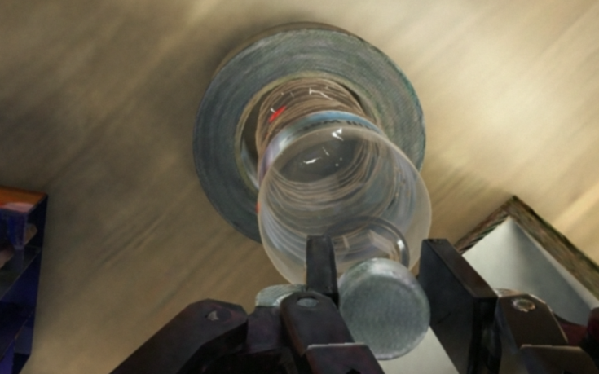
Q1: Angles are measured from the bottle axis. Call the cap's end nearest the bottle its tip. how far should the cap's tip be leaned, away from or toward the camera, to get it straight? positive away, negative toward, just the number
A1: -2.0°
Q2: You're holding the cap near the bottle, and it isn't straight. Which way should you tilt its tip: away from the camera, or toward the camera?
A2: toward
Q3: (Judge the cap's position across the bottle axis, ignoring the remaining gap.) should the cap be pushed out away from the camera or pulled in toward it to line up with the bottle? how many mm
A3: pulled in toward the camera, 6.2 mm
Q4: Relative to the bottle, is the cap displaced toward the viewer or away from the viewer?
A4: Away from the viewer
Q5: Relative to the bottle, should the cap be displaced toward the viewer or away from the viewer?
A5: Toward the viewer
